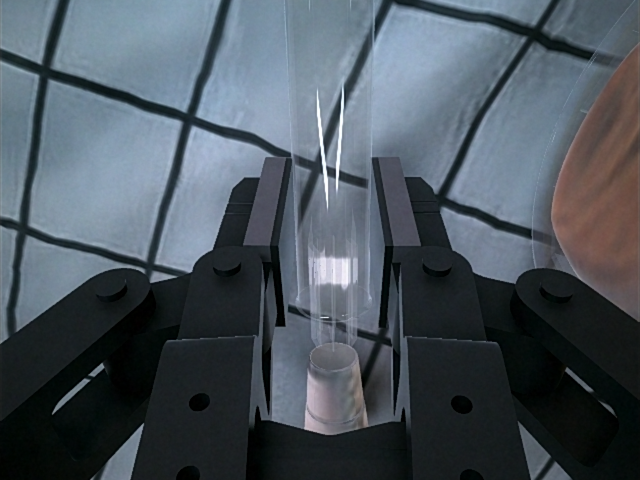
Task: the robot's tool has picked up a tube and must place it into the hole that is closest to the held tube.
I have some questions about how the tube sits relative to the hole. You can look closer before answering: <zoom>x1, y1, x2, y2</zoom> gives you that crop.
<zoom>180, 140, 450, 410</zoom>
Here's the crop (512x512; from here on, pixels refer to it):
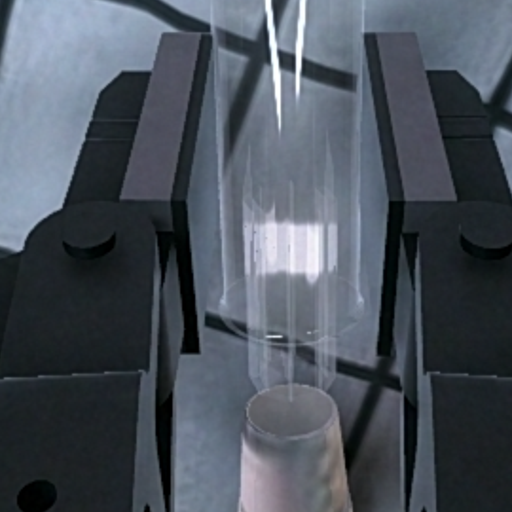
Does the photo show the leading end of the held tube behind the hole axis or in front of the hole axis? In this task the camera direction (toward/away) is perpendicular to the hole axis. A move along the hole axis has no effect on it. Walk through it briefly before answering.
Leading end at (292, 376), hole at (290, 409)
Gap along the axis ≈ 8.5 mm
Pushed straight in, it lands at (294, 423)
Its miss has a component of 14.0 px toward the viewer
Scale that way ≈ 3.93 px/mm
Offset = 14.0 / 3.93 = 3.6 mm
=> in front
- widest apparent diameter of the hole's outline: 85 px
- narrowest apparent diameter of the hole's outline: 50 px
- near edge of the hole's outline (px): (291, 436)
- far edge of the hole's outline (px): (289, 385)
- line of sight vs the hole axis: 54 degrees
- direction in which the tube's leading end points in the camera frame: [0.02, 0.91, 0.42]
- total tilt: 2 degrees
